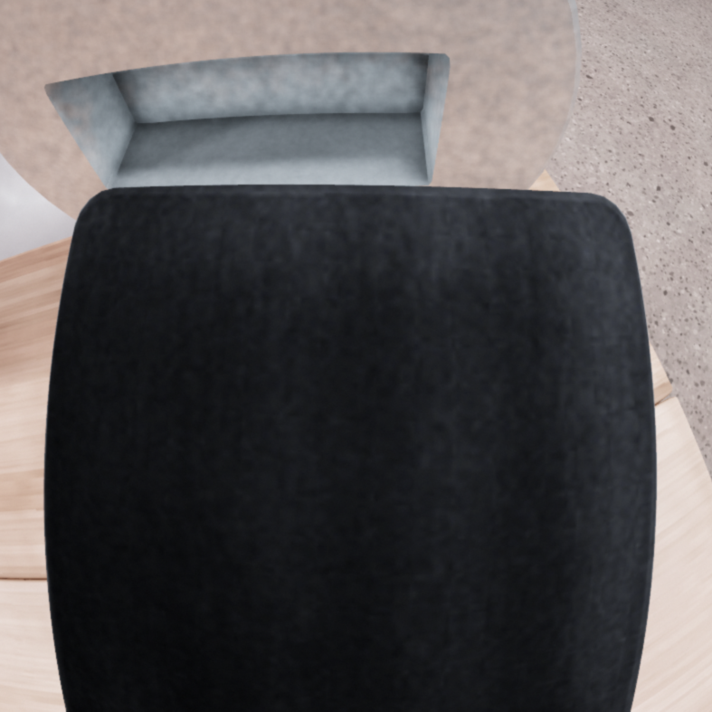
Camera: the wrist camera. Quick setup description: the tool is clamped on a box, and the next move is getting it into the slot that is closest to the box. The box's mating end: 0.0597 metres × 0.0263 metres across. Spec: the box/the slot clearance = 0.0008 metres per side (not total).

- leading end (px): (348, 227)
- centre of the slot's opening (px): (240, 131)
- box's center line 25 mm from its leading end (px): (346, 438)
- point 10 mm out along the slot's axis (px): (228, 181)
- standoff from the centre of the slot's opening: 19.1 mm
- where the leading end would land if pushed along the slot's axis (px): (351, 120)
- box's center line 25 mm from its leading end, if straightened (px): (342, 436)

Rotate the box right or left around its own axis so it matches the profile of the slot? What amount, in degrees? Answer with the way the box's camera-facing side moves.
1.0° left

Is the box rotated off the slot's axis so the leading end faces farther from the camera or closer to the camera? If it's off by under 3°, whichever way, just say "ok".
closer

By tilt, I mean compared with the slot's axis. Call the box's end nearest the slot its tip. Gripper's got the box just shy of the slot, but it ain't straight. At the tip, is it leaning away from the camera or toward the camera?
Toward

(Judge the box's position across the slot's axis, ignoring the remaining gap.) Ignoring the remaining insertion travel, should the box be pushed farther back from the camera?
Yes.

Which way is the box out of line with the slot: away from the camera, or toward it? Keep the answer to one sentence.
It is out of line toward the camera.

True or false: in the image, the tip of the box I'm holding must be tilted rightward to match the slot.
True

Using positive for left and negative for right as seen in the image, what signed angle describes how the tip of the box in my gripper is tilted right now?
2.7°
